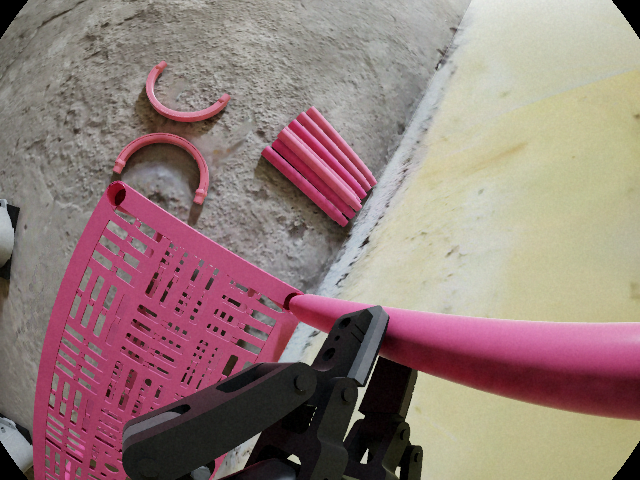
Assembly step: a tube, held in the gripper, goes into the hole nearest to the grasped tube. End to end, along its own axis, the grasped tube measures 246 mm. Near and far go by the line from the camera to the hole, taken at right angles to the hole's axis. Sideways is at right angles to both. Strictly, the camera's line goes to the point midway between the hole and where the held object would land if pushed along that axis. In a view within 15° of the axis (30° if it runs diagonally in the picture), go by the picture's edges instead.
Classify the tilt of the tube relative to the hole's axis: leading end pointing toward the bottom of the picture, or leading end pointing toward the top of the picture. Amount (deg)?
4.4° down
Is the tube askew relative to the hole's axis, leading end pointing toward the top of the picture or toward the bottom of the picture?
down
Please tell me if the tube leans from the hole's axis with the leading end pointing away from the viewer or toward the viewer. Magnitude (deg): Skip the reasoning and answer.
0.7° toward
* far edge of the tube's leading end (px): (305, 309)
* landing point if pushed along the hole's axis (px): (295, 303)
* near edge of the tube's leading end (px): (290, 300)
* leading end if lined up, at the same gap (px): (297, 305)
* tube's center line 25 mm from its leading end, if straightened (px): (306, 310)
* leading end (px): (298, 305)
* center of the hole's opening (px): (294, 303)
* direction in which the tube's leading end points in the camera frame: [-0.42, 0.12, 0.90]
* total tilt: 4.5°
